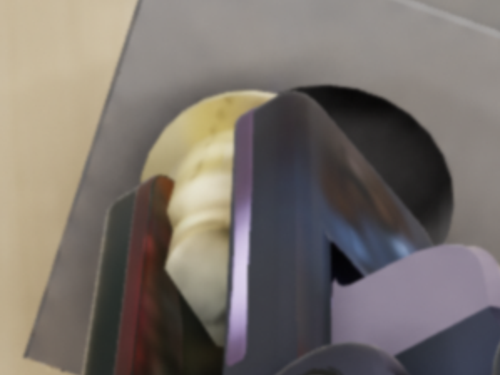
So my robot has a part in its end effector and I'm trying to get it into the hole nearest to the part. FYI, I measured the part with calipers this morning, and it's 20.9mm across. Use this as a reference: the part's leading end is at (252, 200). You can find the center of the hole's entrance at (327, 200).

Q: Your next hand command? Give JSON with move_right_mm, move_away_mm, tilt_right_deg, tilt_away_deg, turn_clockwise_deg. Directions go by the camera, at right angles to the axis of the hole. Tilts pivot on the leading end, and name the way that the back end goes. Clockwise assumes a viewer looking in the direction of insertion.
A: {"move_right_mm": 6.9, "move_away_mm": 0.1, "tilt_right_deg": 4, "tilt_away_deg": 8, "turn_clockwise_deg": 0}
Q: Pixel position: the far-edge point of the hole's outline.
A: (305, 305)
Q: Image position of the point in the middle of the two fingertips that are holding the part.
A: (272, 227)
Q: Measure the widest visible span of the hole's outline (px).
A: 250
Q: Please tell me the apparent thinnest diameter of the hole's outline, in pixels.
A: 220
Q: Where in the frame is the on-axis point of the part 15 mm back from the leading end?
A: (223, 255)
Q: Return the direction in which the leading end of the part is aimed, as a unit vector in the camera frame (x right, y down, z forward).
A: [0.17, -0.27, 0.95]
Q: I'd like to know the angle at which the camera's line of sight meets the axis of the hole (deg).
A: 27.2
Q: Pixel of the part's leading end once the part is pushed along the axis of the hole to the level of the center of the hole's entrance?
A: (256, 184)
